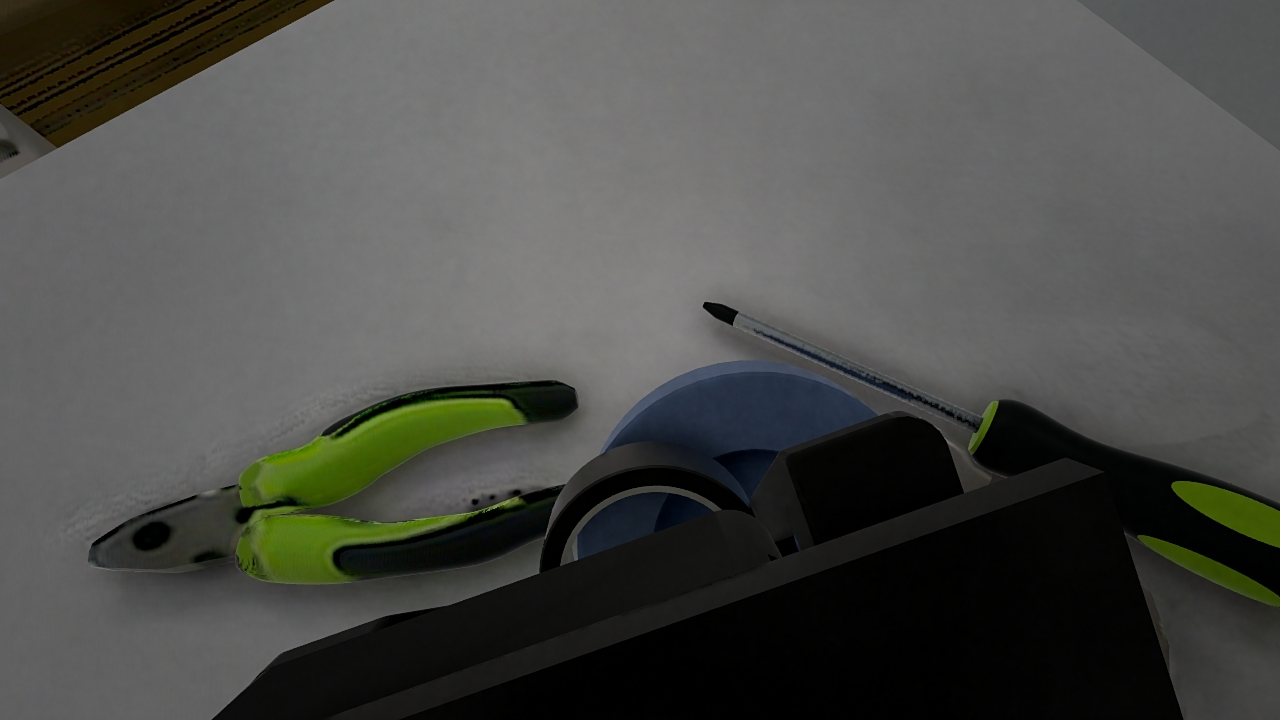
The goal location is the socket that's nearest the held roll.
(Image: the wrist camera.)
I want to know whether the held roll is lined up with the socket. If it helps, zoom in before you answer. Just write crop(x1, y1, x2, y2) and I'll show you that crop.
crop(310, 10, 1020, 720)
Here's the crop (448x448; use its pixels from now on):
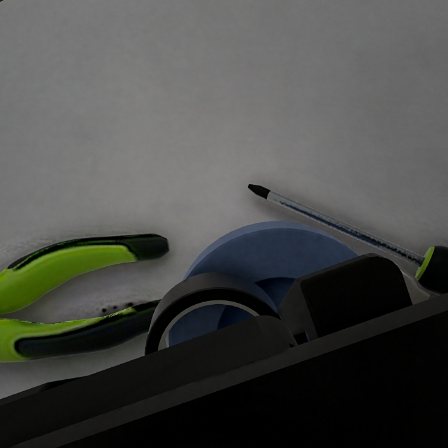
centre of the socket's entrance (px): x=280, y=339
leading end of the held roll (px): x=215, y=335
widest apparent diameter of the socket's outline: 130 px
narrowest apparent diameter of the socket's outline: 122 px
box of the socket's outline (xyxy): [216, 277, 346, 399]
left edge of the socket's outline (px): x=216, y=345
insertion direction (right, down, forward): [0.05, -0.15, 0.99]
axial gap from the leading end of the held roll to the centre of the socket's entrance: 6.5 mm
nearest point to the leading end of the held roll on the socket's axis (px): x=282, y=346
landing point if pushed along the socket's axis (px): x=216, y=328
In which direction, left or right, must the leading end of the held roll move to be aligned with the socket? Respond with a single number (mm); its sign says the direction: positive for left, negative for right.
-25.1
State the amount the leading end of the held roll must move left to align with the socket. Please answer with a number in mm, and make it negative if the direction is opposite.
-25.1
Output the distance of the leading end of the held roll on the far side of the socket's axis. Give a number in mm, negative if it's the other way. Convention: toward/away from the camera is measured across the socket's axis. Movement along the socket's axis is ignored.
-7.0
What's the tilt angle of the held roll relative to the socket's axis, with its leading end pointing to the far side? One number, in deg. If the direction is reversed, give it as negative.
-2
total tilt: 5°
